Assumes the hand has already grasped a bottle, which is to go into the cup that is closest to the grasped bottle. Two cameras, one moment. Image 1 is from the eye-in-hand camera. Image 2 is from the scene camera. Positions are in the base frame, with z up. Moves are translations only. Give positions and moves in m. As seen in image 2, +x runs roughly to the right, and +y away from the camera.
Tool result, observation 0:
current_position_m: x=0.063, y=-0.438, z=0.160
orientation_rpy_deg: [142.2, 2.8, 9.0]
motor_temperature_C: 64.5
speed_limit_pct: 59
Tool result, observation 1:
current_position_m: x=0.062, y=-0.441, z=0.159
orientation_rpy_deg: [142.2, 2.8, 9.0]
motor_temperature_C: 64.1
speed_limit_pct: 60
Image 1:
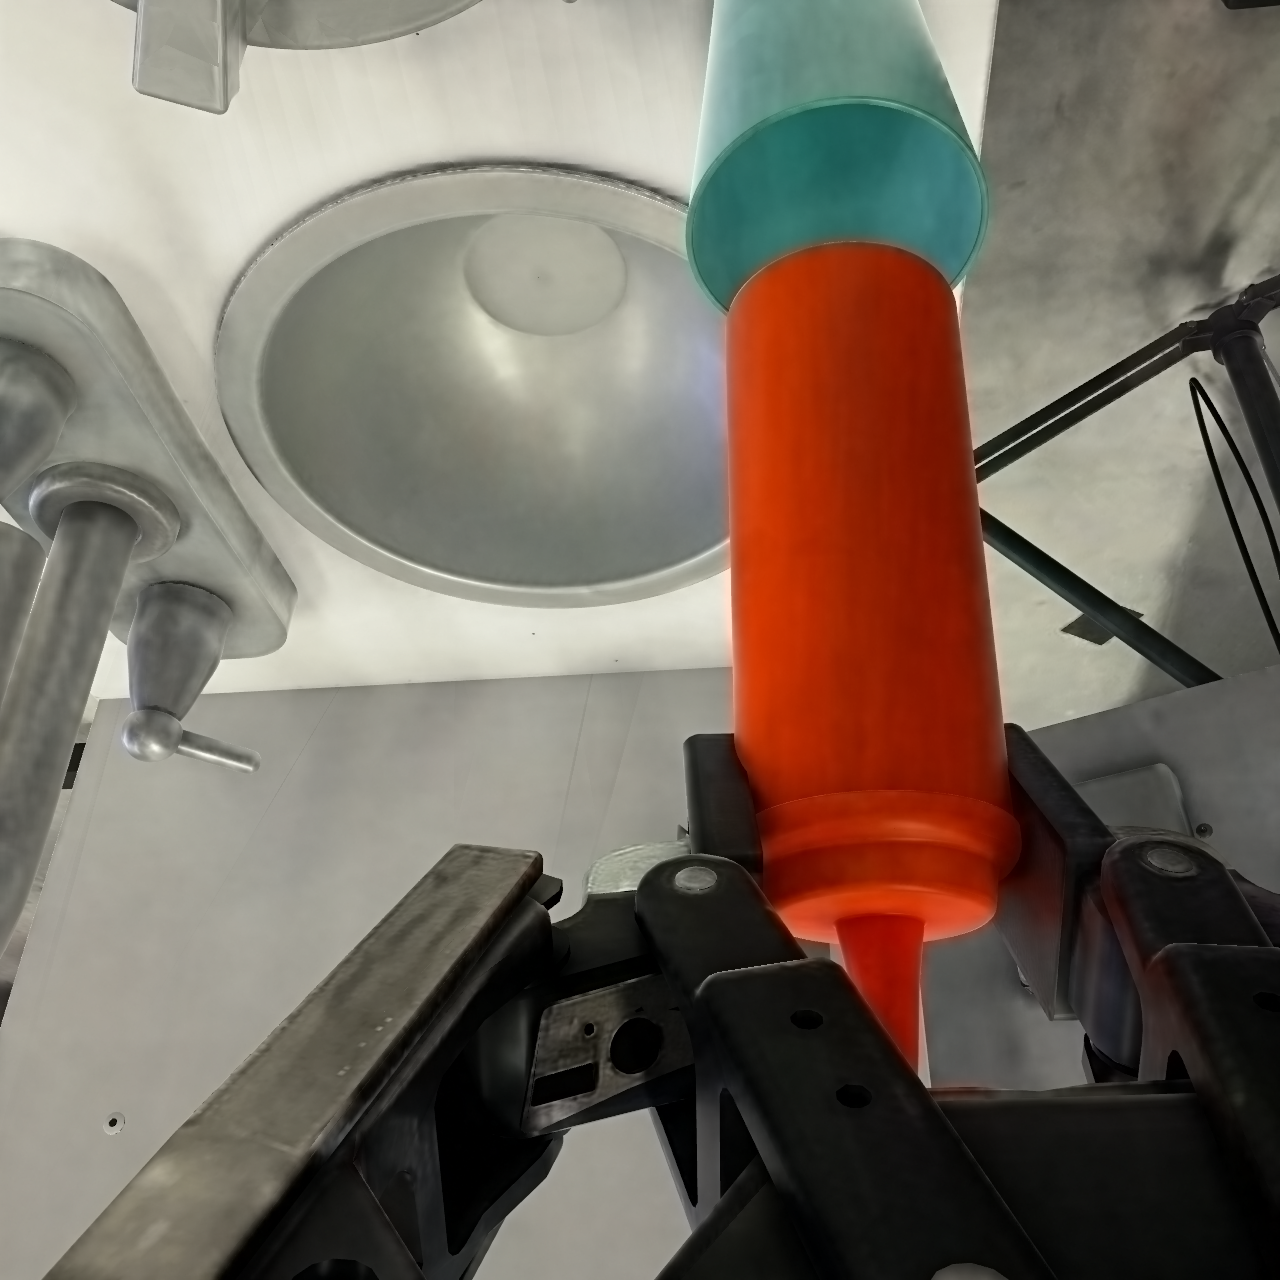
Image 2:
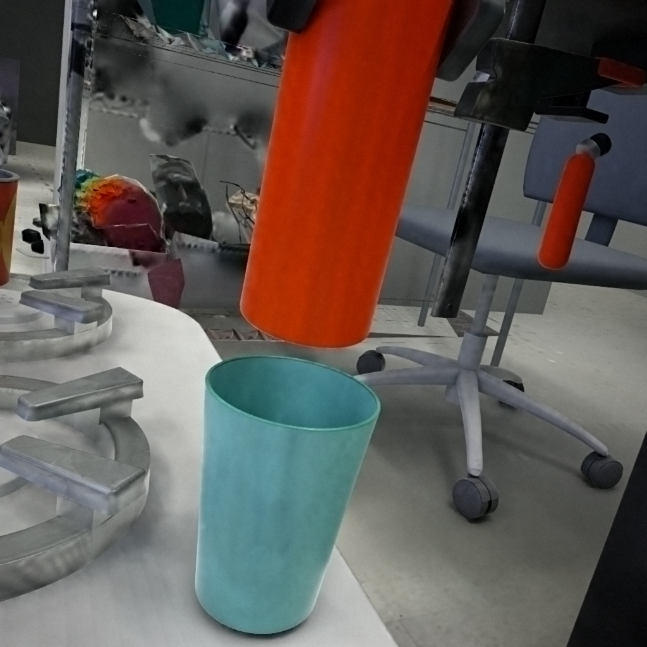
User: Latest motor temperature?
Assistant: 64.1 C

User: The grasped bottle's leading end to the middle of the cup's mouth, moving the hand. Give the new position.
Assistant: x=0.063, y=-0.441, z=0.139
